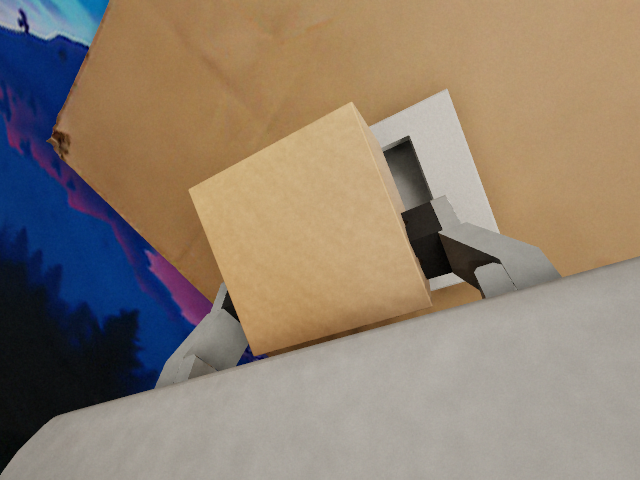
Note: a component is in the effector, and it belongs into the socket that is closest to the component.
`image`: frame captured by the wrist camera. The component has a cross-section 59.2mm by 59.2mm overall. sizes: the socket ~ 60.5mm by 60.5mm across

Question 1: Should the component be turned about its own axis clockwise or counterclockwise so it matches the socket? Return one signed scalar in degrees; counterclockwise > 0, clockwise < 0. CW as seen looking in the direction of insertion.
-0.5
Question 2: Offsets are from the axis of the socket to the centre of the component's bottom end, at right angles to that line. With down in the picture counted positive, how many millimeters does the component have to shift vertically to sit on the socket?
-3.0 mm
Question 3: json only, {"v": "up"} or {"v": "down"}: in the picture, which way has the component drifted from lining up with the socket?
{"v": "down"}
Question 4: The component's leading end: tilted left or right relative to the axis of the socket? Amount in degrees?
right, 2.1°
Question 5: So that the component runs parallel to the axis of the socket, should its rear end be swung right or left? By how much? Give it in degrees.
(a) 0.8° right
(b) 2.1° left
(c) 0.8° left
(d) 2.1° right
d
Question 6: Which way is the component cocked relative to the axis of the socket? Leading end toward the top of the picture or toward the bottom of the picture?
down
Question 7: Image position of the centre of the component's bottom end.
(343, 226)
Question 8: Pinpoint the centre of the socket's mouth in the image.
(372, 217)
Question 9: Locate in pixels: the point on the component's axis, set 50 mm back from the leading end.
(308, 238)
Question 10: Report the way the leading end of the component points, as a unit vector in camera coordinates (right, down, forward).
[0.30, -0.12, 0.95]
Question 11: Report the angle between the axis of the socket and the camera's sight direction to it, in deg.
9.7°
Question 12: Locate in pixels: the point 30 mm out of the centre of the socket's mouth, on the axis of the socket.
(365, 227)
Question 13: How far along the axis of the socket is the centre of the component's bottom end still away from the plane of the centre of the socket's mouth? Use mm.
Hard to tell when looking along the axis: probably 7 to 24 mm. A side view would help.
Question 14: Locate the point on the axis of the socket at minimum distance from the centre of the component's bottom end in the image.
(369, 221)
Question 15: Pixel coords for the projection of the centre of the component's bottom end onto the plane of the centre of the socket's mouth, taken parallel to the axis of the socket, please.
(348, 222)
